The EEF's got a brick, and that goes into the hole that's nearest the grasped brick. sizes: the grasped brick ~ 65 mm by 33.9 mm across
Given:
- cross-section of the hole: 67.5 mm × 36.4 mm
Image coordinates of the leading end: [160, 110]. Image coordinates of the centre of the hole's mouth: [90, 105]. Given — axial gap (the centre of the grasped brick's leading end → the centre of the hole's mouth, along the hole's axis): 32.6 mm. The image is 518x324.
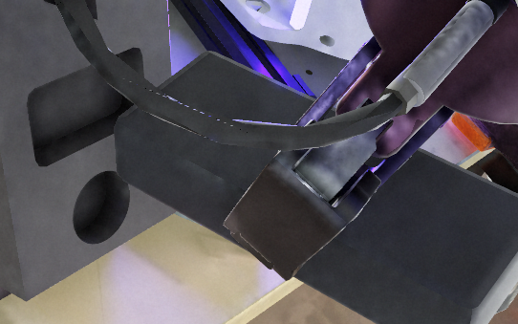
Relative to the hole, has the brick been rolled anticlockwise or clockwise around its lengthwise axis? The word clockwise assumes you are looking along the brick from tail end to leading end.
anticlockwise
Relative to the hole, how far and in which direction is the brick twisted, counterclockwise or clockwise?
It's twisted 9° counterclockwise.
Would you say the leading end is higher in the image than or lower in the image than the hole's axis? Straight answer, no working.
higher
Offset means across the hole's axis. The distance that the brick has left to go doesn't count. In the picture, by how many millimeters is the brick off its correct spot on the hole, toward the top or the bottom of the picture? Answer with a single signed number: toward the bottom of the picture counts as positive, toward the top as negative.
-8.3 mm
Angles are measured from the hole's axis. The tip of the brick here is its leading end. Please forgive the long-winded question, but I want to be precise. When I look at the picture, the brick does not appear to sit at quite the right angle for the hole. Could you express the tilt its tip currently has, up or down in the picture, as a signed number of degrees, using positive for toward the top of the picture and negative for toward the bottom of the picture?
+7°
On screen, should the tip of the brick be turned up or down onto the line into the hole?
down
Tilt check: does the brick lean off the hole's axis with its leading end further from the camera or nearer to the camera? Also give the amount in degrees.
nearer, 10°
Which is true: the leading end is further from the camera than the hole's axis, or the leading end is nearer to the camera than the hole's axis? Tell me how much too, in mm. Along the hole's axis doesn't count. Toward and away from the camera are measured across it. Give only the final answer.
further, 7.4 mm
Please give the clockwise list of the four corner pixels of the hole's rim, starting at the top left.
[24, 92], [141, 43], [147, 117], [36, 171]
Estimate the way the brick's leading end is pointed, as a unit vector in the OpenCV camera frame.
[-0.80, -0.45, 0.39]
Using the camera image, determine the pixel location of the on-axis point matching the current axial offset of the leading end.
[143, 125]
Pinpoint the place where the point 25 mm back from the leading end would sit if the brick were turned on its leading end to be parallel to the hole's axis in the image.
[204, 126]
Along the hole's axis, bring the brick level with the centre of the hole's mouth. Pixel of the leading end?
[107, 92]
